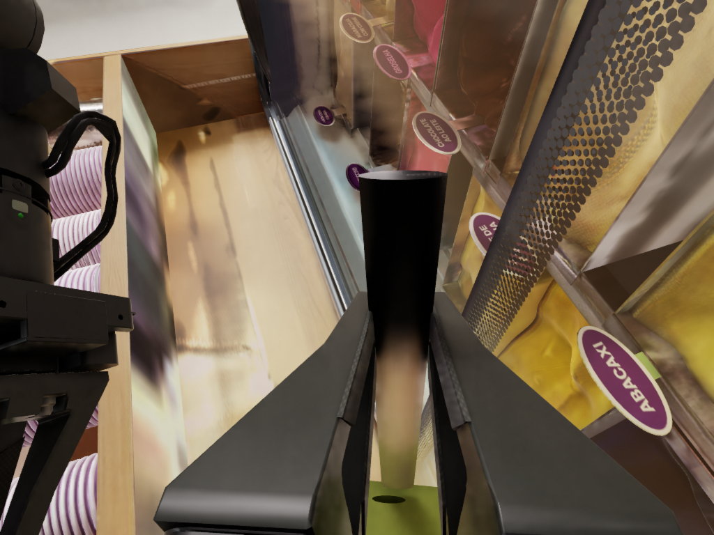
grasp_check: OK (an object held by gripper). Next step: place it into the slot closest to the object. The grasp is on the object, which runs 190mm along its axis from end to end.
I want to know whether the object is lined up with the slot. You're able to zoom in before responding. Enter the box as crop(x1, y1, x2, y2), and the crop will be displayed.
crop(330, 400, 450, 520)
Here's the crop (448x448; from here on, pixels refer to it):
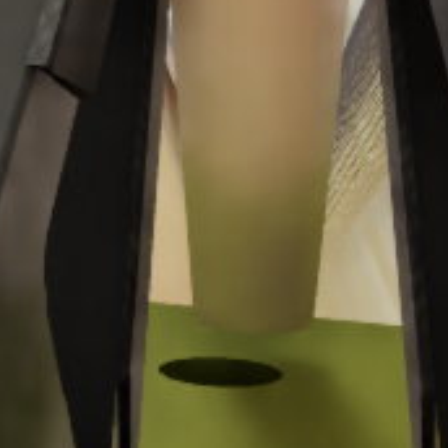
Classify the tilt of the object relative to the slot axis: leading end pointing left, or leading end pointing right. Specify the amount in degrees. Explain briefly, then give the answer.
Leading end at [253, 321]
50 mm back along its center line: [255, 189]
If it were straight, that would be at [254, 152]
The difference has a component of 0.4 px right
At about 8.7 px/mm, that's 0.4 / 8.7 = 0.0 mm
Its tail end leans asin(0.0 / 50) = 0° that way
Answer: 0°
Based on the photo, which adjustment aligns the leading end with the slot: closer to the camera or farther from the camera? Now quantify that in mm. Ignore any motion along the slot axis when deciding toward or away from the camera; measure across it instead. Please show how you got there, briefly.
Leading end at [253, 321], slot at [220, 372]
Gap along the axis ≈ 6.8 mm
Pushed straight in, it lands at [253, 340]
Its miss has a component of 32.9 px farther from the camera
Scale that way ≈ 7.67 px/mm
Offset = 32.9 / 7.67 = 4.3 mm
Answer: 4.3 mm closer
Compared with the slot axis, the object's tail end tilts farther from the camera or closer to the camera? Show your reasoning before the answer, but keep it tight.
Leading end at [253, 321]
50 mm back along its center line: [255, 189]
If it were straight, that would be at [254, 152]
The difference has a component of 36.1 px closer to the camera
At about 8.53 px/mm, that's 36.1 / 8.53 = 4.2 mm
Its tail end leans asin(4.2 / 50) = 5° that way, so its leading end points farther from the camera
Answer: closer
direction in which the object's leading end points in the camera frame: [0.07, 0.68, 0.73]
